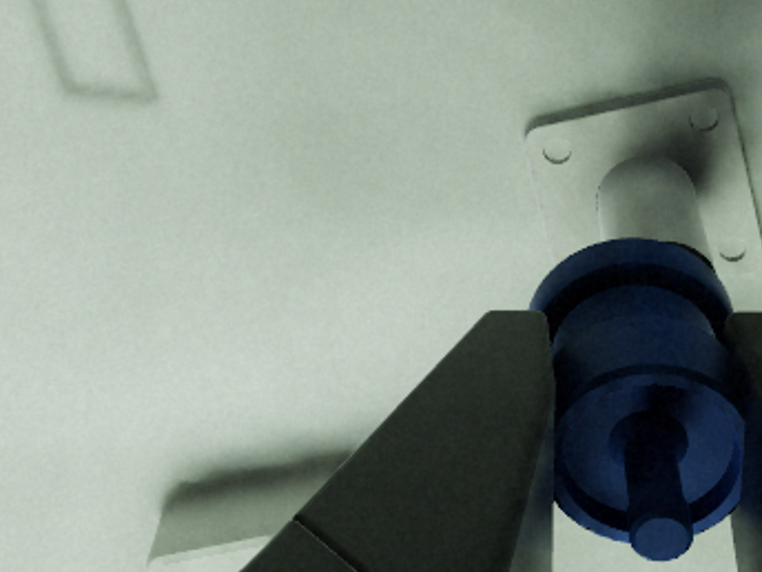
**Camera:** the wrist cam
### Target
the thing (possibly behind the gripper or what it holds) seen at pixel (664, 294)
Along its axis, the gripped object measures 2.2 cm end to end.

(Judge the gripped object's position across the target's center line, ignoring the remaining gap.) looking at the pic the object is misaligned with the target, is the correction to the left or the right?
to the right
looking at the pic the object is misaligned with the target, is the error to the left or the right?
to the left
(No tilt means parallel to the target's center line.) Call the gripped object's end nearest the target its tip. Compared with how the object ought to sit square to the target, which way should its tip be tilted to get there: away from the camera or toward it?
Away from the camera
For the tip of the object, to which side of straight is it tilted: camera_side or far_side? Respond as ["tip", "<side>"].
["tip", "camera_side"]
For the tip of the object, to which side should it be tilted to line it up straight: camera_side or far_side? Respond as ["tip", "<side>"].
["tip", "far_side"]
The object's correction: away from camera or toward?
Away from the camera.
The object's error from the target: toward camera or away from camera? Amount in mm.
Toward camera, 1.8 mm.
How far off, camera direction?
1.8 mm too close to the camera.
